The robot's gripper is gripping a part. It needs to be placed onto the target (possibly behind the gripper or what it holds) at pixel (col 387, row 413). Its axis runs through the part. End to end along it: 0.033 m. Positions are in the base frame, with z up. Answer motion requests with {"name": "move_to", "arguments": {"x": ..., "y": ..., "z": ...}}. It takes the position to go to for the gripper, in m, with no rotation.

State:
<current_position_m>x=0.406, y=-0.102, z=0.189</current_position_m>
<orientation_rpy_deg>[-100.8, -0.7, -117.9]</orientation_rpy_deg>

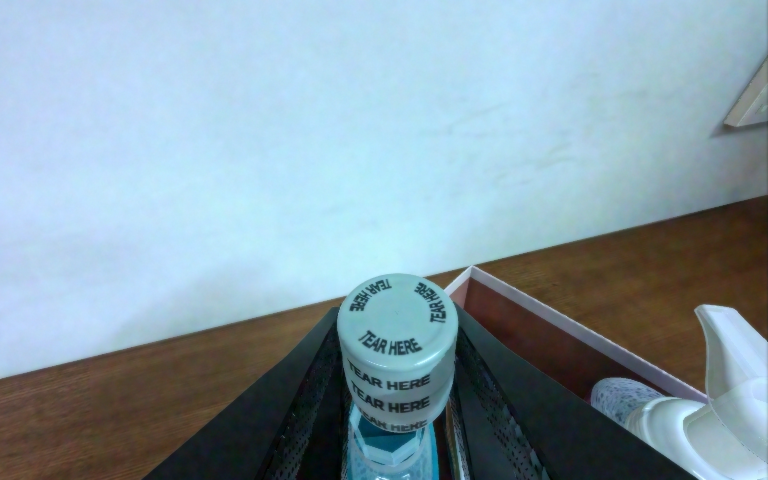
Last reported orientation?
[-100.8, -0.7, -117.9]
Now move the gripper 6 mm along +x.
{"name": "move_to", "arguments": {"x": 0.412, "y": -0.102, "z": 0.189}}
